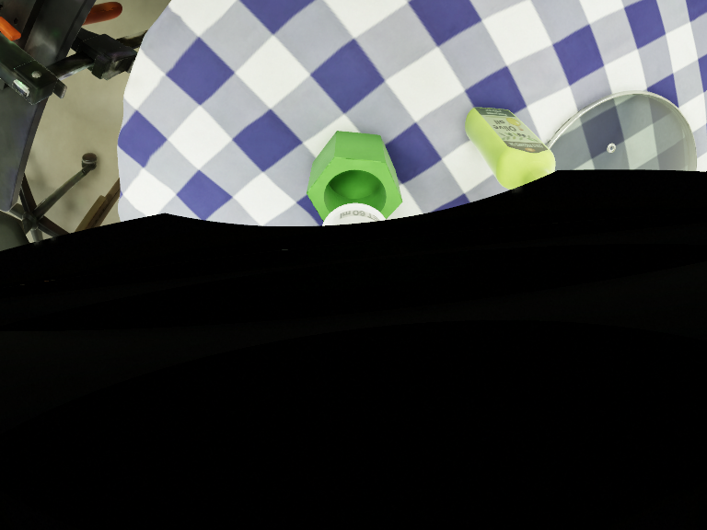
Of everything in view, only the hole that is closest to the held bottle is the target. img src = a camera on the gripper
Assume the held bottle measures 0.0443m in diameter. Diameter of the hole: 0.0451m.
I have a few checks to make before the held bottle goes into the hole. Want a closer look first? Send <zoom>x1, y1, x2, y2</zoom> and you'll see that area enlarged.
<zoom>260, 150, 420, 310</zoom>
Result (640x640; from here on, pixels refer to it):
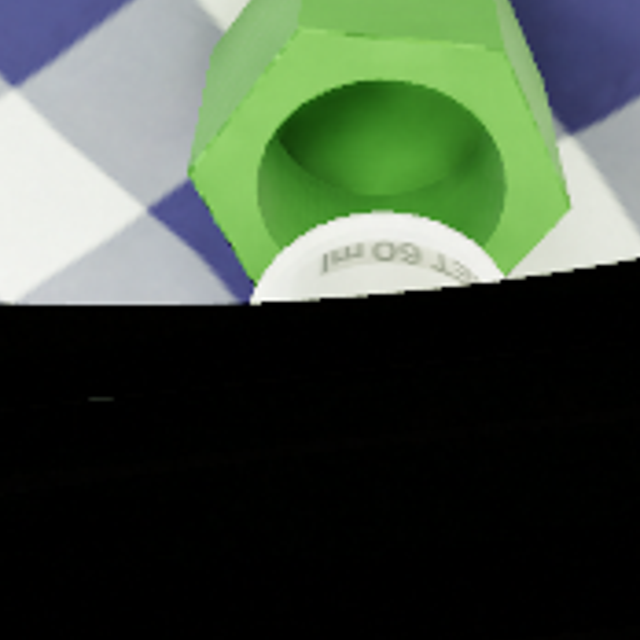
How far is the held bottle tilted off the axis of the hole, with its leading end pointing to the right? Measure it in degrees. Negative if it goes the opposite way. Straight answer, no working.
0
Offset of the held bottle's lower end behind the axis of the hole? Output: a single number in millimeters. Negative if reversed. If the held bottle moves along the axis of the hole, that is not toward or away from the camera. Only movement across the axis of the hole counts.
4.8
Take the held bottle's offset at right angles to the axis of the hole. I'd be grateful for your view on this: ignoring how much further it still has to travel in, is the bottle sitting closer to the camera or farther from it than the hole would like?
farther
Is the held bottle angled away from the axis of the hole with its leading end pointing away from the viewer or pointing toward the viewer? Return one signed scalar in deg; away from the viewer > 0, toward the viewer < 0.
13
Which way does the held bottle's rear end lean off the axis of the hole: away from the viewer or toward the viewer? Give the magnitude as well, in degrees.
toward, 13°
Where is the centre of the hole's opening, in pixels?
(381, 190)
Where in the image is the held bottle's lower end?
(382, 342)
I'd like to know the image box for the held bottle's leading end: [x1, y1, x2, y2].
[245, 211, 520, 462]
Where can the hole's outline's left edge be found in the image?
(256, 194)
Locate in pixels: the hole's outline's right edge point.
(506, 189)
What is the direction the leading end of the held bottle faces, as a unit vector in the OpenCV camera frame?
[-0.01, -0.49, 0.87]
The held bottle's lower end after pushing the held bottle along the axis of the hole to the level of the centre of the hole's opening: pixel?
(380, 213)
